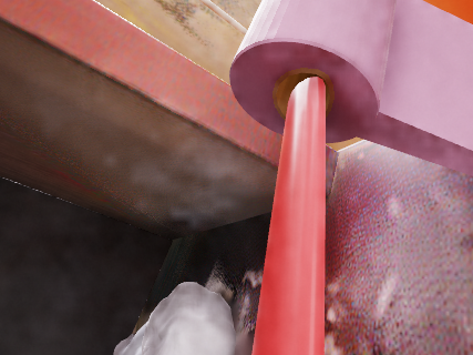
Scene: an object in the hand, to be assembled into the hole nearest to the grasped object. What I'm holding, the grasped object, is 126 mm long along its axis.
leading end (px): [305, 101]
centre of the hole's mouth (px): [301, 101]
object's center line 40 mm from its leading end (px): [290, 321]
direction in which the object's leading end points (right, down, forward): [0.06, -0.77, 0.63]
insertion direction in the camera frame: [0.24, -0.84, 0.48]
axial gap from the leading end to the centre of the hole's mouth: 4.0 mm
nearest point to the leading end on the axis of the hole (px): [297, 116]
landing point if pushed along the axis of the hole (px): [310, 86]
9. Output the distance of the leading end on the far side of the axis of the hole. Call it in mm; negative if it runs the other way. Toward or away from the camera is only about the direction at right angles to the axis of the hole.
-5.9
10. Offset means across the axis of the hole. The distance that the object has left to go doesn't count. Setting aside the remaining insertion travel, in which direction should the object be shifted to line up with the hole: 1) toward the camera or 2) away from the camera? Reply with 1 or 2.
2
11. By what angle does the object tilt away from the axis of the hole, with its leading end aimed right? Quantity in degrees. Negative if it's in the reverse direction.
-9
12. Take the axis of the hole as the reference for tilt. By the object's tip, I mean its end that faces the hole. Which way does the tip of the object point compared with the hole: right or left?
Left
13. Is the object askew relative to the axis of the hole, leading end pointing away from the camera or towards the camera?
away
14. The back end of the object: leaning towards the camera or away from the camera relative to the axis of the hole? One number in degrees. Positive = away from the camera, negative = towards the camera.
-11
